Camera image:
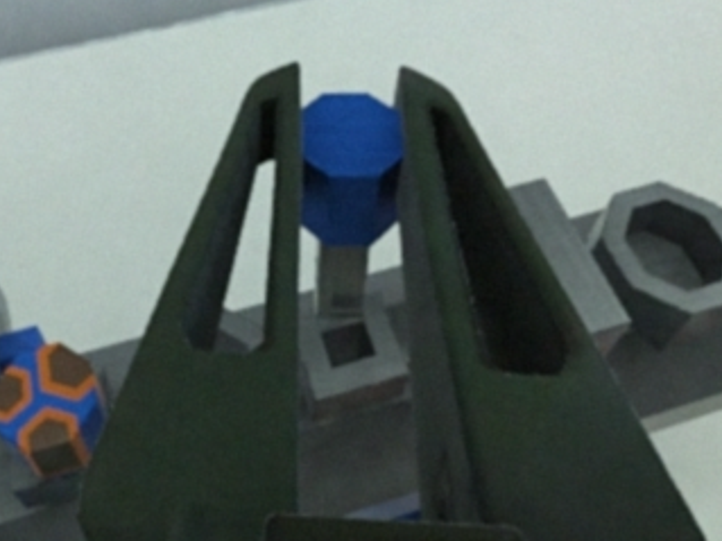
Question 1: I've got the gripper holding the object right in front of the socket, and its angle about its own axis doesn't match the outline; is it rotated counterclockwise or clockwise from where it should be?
It's rotated 16° clockwise from where it should be.
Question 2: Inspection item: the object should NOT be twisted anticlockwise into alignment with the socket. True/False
False
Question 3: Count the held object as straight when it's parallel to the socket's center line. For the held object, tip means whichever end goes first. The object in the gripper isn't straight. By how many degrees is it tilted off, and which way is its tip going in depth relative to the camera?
10°, tip toward the camera
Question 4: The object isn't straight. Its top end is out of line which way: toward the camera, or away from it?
away
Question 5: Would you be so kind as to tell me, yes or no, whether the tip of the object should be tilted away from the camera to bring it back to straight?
Yes
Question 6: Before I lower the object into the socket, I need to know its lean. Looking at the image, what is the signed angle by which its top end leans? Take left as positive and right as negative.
3°
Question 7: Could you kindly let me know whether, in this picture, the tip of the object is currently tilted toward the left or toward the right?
The tip is tilted toward the right.
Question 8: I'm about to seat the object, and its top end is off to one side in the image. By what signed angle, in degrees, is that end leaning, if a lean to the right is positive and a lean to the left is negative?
-3°
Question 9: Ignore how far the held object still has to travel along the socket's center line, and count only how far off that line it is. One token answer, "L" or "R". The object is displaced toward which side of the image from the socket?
L
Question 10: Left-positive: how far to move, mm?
-2.8 mm
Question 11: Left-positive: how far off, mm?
2.8 mm
